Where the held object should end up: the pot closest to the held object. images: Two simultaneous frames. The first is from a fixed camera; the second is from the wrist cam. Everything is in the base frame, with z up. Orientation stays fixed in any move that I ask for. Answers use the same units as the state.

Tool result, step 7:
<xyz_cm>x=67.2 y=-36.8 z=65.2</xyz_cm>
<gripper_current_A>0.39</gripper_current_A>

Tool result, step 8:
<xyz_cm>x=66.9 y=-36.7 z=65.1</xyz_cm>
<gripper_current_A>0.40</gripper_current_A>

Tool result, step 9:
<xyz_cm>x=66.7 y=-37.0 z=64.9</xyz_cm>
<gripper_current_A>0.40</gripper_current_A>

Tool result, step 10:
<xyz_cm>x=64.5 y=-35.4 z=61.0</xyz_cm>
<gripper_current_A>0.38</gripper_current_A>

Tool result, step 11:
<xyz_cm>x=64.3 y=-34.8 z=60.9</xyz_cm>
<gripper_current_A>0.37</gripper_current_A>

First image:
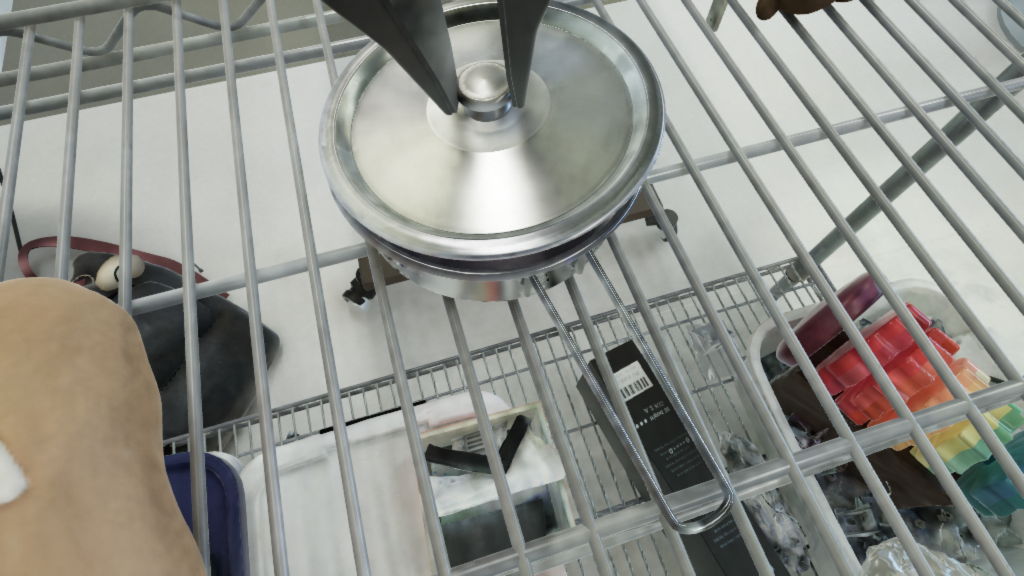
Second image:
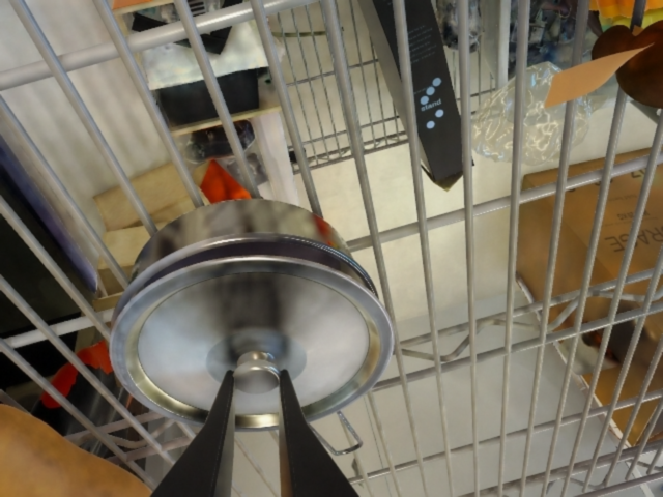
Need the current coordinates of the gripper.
x=64.3 y=-34.8 z=60.9

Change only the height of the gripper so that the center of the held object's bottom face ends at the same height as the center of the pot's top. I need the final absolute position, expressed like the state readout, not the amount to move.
x=64.3 y=-34.8 z=60.2

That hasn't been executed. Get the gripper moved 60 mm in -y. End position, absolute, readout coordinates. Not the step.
x=64.3 y=-40.8 z=60.9
